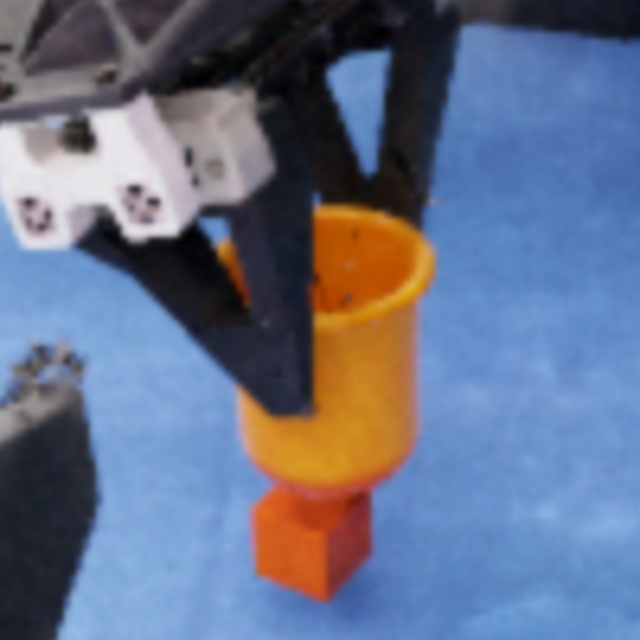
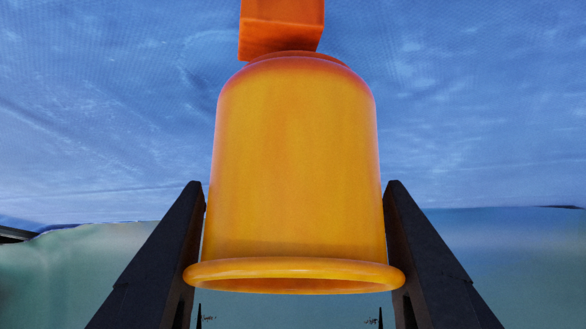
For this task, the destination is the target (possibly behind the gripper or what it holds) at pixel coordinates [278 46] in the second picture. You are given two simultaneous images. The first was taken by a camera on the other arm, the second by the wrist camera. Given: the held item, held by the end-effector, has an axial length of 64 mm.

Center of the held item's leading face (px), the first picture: (333, 457)
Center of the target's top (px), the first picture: (310, 497)
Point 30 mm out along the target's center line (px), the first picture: (306, 410)
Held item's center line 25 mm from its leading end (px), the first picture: (327, 383)
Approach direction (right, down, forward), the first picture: [-0.01, 0.76, 0.66]
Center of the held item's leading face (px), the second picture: (296, 82)
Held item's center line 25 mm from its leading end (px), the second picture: (295, 155)
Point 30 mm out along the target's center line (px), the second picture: (274, 133)
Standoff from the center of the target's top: 10.7 mm
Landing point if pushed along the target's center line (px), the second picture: (297, 53)
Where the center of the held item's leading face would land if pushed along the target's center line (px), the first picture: (334, 487)
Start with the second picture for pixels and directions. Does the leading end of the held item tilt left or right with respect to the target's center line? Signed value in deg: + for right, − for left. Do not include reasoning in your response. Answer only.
0
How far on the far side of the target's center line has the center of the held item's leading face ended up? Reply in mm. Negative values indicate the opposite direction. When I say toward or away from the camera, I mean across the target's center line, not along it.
4.2
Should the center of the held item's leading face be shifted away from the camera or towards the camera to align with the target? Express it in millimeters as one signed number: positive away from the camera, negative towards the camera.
-4.2
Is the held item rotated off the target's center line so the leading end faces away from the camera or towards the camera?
Away
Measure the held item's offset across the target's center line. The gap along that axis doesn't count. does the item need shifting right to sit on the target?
no
